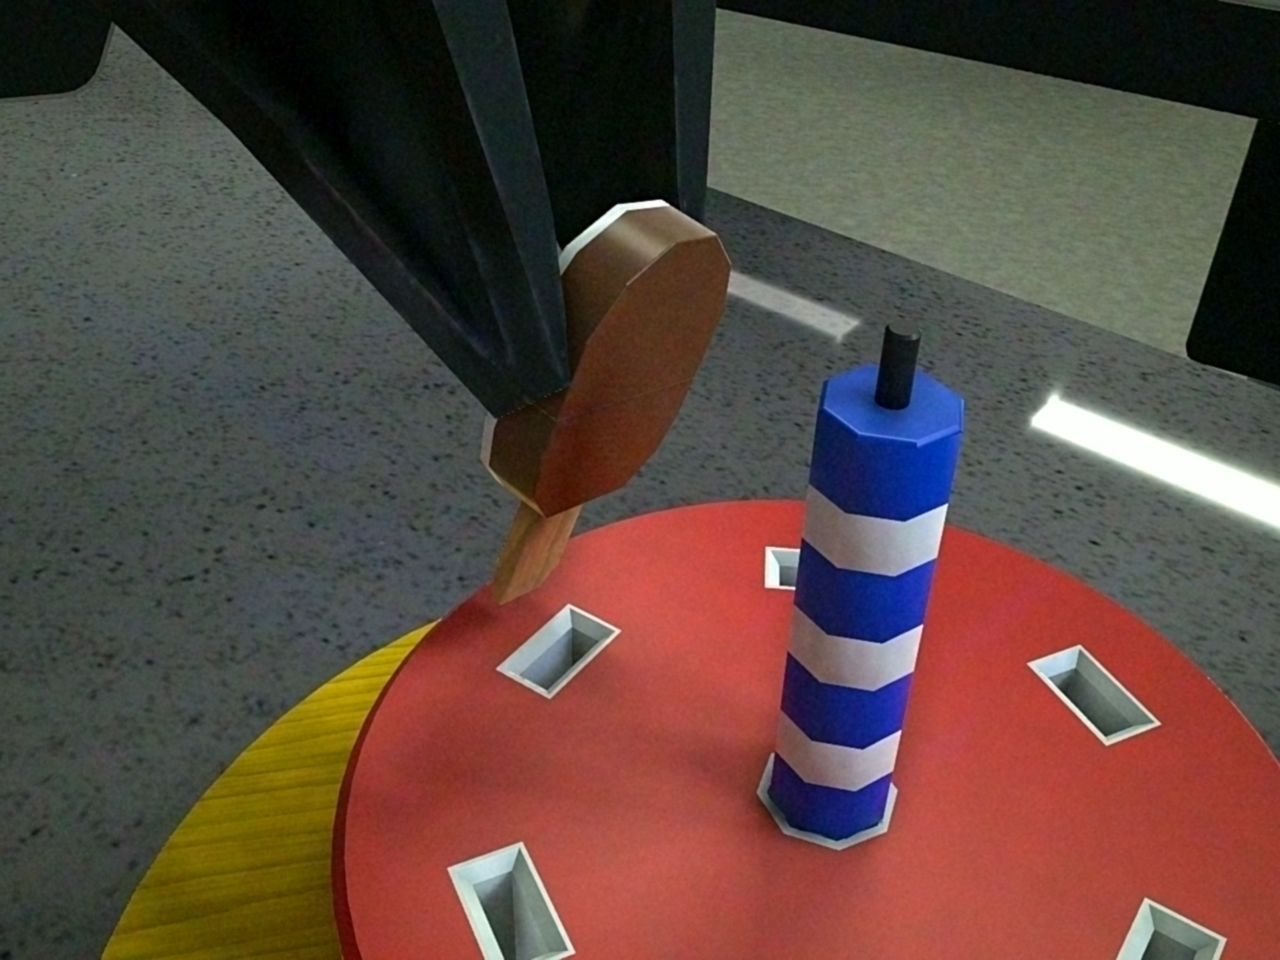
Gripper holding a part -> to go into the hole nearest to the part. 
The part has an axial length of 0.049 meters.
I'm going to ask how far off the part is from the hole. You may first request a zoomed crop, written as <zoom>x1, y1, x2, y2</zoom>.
<zoom>270, 280, 760, 770</zoom>
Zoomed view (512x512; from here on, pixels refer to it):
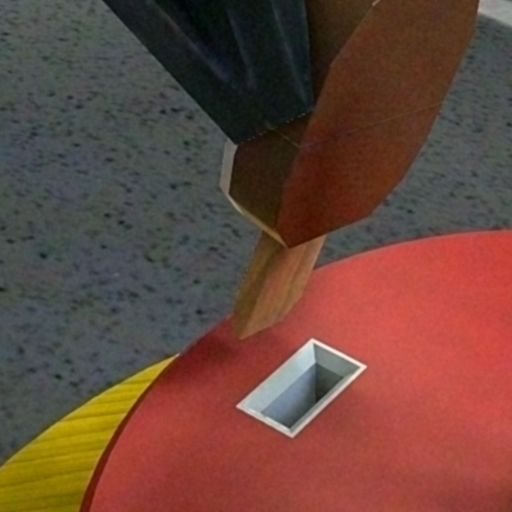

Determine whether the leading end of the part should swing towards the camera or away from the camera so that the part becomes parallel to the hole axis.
away

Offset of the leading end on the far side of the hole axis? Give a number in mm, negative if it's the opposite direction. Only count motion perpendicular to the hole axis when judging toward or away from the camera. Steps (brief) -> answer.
Leading end at x=256, y=327, hole at x=302, y=386
Gap along the axis ≈ 6.2 mm
Pushed straight in, it lands at x=257, y=367
Its miss has a component of 19.8 px away from the camera
Scale that way ≈ 6.12 px/mm
Offset = 19.8 / 6.12 = 3.2 mm
Final answer: 3.2

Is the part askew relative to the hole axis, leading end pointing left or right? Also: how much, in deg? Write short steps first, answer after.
Leading end at x=256, y=327
30 mm back along its center line: x=347, y=103
If it were straight, that would be at x=247, y=102
The difference has a component of 100.6 px right
At about 9.94 px/mm, that's 100.6 / 9.94 = 10.1 mm
Its upper end leans asin(10.1 / 30) = 20° that way, so its leading end points left
Final answer: left, 20 degrees

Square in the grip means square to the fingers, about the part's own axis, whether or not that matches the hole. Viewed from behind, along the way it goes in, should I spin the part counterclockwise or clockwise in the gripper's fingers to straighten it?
counterclockwise

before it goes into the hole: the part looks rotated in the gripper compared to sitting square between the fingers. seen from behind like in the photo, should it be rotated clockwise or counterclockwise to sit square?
counterclockwise

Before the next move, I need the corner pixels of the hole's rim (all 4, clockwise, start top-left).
x=249, y=405, x=313, y=347, x=354, y=367, x=290, y=427

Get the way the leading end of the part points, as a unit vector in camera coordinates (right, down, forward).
[-0.36, 0.81, 0.47]

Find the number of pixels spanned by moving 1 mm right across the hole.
8.8
